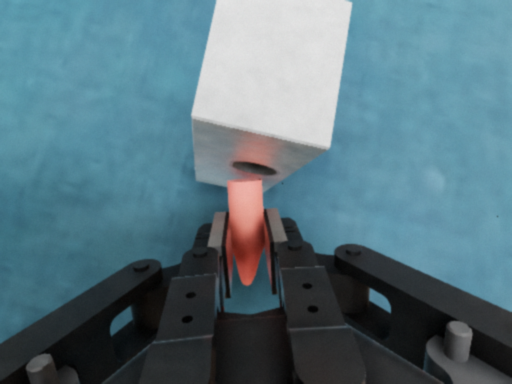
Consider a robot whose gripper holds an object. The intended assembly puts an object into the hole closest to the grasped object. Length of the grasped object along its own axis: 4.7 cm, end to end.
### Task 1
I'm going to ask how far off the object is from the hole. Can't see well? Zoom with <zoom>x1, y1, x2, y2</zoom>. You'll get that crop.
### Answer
<zoom>170, 110, 390, 330</zoom>
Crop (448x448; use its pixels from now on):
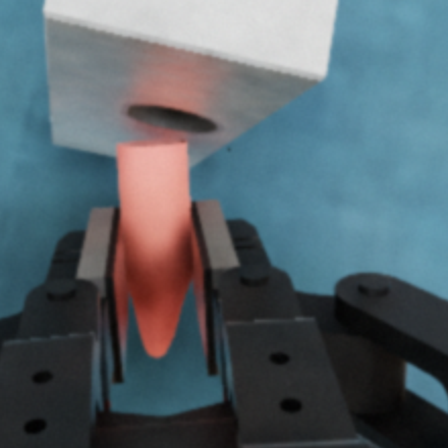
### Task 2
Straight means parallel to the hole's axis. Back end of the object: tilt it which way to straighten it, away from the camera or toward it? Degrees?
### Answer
Toward the camera, 16°
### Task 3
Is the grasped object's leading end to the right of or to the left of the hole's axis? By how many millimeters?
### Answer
3 mm left
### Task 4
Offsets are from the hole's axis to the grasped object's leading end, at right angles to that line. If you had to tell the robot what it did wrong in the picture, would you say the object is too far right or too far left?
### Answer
I'd say it's too far left.
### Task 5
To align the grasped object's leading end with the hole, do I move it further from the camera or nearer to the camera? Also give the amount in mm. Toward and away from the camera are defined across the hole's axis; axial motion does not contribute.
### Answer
13 mm nearer
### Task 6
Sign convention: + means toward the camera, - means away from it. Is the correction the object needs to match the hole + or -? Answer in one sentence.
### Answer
The correction is +.
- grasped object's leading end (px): [151, 142]
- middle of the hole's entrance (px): [171, 119]
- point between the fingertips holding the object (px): [158, 256]
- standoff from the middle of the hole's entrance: 3 mm
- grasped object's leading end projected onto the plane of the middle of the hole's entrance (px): [153, 129]
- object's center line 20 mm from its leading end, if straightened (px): [133, 234]
